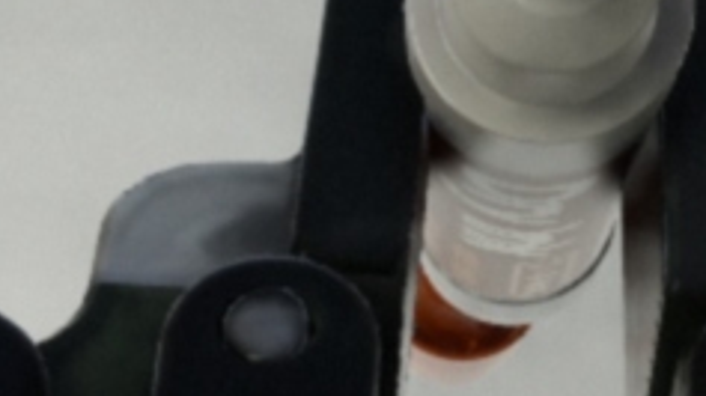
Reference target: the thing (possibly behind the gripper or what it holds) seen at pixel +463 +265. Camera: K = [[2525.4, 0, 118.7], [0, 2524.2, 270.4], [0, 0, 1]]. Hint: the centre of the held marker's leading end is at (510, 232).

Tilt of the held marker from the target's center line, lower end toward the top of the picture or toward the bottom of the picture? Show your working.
Lower end at (510, 232)
50 mm back along its center line: (527, 134)
If it were straight, that would be at (551, 76)
The difference has a component of 57.0 px toward the bottom of the picture
At about 12.66 px/mm, that's 57.0 / 12.66 = 4.5 mm
Its tail end leans asin(4.5 / 50) = 5° that way, so its lower end points toward the top of the picture
Final answer: up
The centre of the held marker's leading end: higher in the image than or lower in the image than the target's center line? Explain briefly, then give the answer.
Lower end at (510, 232), target at (463, 265)
Gap along the axis ≈ 23.6 mm
Pushed straight on, it lands at (496, 285)
Its miss has a component of 20.7 px toward the bottom of the picture
Scale that way ≈ 9.34 px/mm
Offset = 20.7 / 9.34 = 2.2 mm
Final answer: lower
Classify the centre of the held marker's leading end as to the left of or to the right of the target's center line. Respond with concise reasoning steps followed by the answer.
Lower end at (510, 232), target at (463, 265)
Gap along the axis ≈ 23.6 mm
Pushed straight on, it lands at (496, 285)
Its miss has a component of 32.4 px to the right
Scale that way ≈ 9.66 px/mm
Offset = 32.4 / 9.66 = 3.4 mm
Final answer: right
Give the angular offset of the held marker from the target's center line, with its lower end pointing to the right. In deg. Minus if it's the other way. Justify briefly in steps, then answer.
Lower end at (510, 232)
50 mm back along its center line: (527, 134)
If it were straight, that would be at (551, 76)
The difference has a component of 25.8 px to the left
At about 13.33 px/mm, that's 25.8 / 13.33 = 1.9 mm
Its tail end leans asin(1.9 / 50) = 2° that way, so its lower end points to the right
Final answer: 2
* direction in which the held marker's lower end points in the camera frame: [0.13, 0.13, 0.98]
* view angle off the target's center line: 13°
